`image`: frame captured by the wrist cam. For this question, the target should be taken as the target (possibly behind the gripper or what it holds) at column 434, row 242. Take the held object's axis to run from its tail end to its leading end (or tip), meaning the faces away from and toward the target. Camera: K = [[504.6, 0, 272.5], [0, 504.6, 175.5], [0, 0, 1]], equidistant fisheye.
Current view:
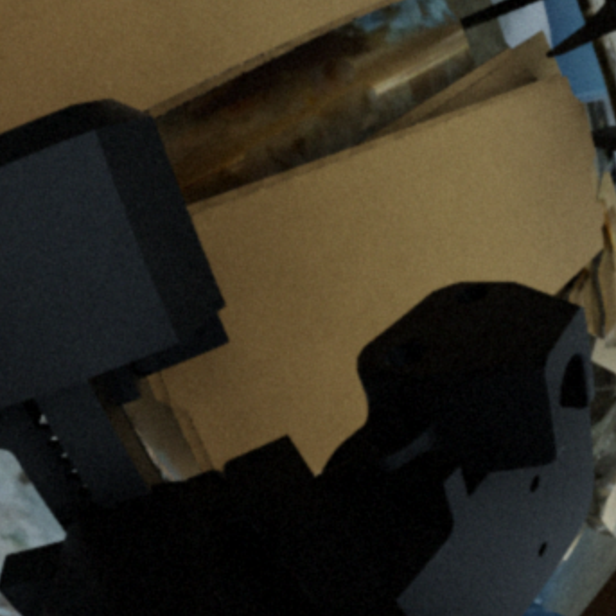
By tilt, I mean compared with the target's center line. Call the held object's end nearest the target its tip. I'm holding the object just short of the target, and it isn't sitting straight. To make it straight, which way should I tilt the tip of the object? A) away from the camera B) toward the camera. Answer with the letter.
B
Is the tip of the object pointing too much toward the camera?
No
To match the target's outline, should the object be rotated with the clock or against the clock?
against
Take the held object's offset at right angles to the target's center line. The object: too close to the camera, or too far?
Too close
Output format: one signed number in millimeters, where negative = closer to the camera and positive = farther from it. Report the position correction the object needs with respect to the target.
10.1
